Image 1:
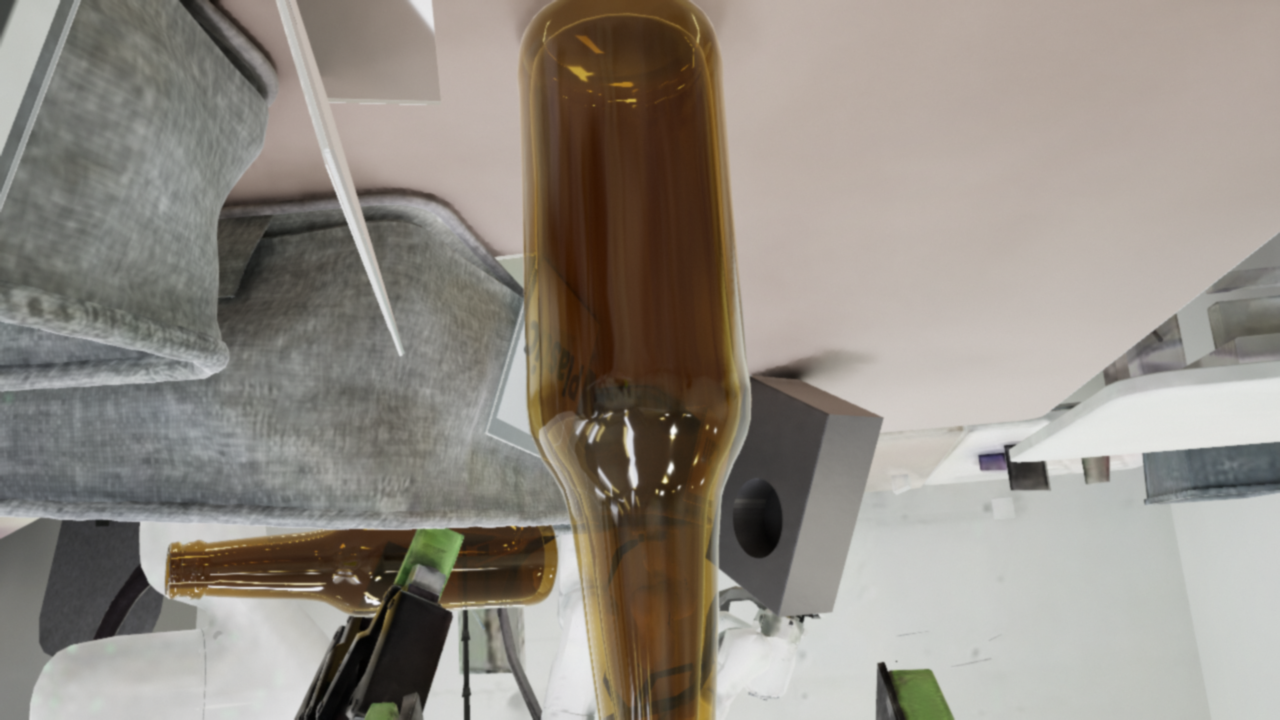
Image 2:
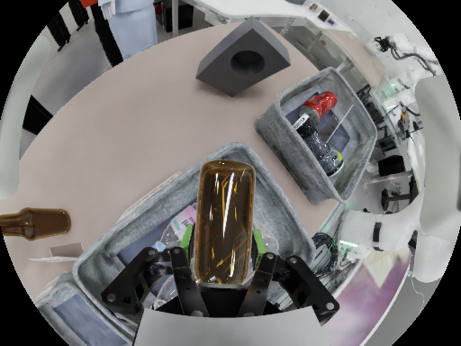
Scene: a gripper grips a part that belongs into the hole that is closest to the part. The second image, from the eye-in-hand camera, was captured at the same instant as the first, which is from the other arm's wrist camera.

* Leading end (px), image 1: (541, 557)
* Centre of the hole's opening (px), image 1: (756, 517)
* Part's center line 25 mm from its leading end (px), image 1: (500, 558)
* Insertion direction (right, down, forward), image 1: [0.85, 0.08, 0.52]
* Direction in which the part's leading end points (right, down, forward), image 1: [0.86, 0.08, 0.51]
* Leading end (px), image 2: (228, 165)
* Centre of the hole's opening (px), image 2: (247, 63)
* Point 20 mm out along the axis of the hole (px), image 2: (247, 71)
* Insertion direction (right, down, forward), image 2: [0.08, -0.98, 0.20]
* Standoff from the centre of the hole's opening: 175 mm
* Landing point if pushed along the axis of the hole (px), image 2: (238, 50)
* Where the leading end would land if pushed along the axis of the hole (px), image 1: (779, 548)
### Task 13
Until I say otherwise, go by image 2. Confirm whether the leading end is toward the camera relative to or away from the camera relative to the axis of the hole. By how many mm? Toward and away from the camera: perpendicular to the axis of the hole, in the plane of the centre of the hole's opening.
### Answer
Toward, 26 mm
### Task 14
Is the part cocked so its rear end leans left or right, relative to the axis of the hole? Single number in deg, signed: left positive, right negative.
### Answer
-1
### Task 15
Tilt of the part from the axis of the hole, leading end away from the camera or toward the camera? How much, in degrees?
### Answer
Toward, 1°
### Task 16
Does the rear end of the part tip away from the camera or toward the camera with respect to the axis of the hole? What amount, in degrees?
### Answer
Away, 1°
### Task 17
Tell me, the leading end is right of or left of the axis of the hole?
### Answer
Left
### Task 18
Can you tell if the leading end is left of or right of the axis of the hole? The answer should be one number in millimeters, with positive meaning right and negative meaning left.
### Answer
-15
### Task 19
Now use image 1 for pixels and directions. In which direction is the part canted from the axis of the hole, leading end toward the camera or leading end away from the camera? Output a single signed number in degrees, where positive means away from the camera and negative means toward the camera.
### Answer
-1
